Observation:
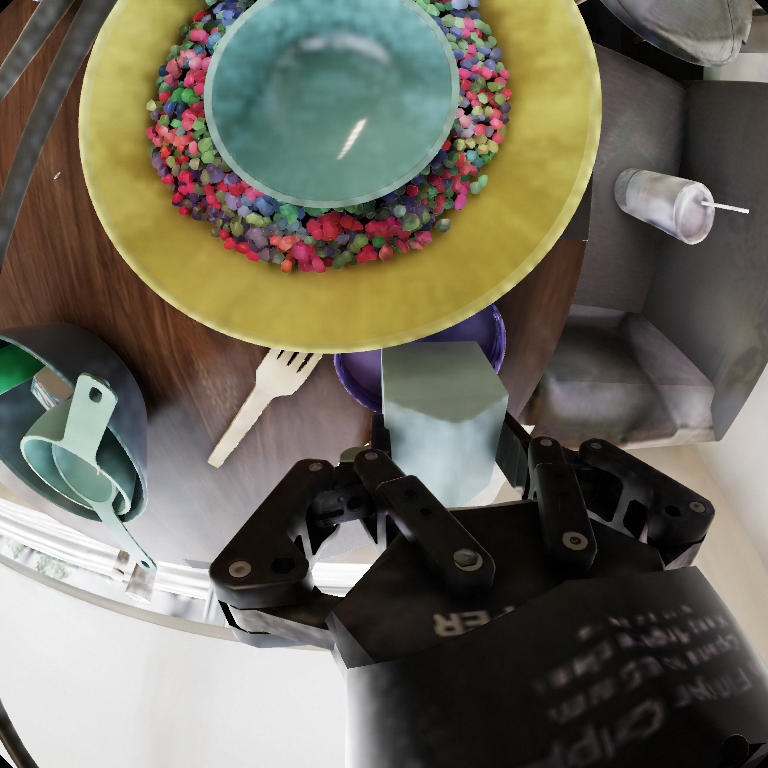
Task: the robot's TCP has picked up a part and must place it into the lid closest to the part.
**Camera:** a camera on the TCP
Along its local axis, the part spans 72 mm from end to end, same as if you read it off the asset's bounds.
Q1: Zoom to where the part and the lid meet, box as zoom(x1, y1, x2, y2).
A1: zoom(260, 210, 650, 600)
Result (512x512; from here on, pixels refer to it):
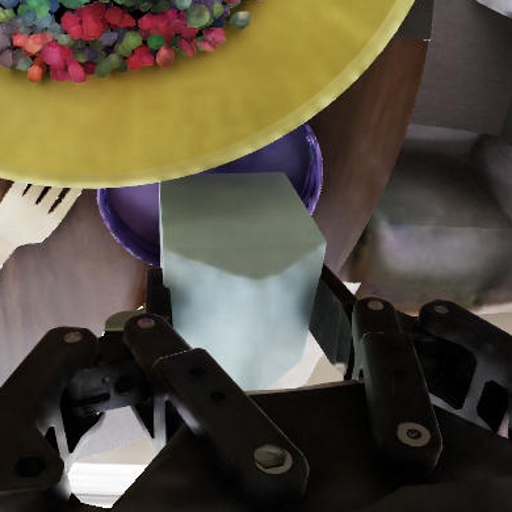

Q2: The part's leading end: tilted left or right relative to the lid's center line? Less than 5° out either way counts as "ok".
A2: ok

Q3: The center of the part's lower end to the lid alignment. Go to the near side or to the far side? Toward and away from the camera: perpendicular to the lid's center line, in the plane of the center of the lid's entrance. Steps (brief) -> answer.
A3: Leading end at [220, 228], lid at [211, 190]
Gap along the axis ≈ 4.5 mm
Pushed straight in, it lands at [218, 222]
Its miss has a component of 32.4 px to the far side
Scale that way ≈ 1.95 px/mm
Offset = 32.4 / 1.95 = 16.6 mm
Final answer: Near side

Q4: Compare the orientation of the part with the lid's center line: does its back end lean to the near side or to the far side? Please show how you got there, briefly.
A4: If it were straight, the part would be seen about 38° from end-on
It's seen about 31° from end-on
Its back end leans 38 - 31 = 7° to the near side, so its leading end points to the far side
Final answer: Near side

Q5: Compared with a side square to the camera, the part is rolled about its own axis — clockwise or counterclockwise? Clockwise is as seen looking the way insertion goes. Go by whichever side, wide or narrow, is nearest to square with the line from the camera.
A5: Clockwise

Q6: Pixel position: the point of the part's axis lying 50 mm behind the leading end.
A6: [240, 303]

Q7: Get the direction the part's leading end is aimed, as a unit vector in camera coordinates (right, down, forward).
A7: [-0.04, -0.49, 0.87]

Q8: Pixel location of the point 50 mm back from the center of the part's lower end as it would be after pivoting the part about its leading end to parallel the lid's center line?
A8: [237, 317]
